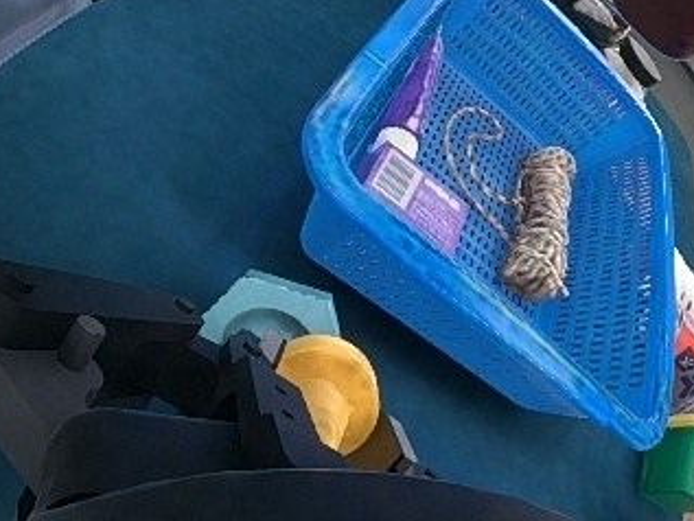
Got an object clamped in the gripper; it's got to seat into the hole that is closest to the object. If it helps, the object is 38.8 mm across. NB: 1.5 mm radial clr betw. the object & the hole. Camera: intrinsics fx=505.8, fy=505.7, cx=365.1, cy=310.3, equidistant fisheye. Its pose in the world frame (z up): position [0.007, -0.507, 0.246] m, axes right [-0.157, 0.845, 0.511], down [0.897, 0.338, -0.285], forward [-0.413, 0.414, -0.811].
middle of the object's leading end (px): [319, 388]
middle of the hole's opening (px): [265, 359]
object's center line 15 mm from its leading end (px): [316, 405]
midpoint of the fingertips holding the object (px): [315, 405]
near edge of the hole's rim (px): [281, 310]
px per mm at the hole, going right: 2.5
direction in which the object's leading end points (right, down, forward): [-0.03, -0.21, 0.98]
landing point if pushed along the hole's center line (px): [324, 360]
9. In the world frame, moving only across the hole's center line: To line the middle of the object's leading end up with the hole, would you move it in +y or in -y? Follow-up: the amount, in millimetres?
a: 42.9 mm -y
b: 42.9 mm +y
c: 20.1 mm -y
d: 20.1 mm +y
c
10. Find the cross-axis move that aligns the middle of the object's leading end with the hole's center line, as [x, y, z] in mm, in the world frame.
[3.5, -20.1, -11.2]
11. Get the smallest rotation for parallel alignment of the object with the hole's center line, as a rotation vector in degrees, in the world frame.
[0, 1, 0]
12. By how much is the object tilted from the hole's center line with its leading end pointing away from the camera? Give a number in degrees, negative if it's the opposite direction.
1
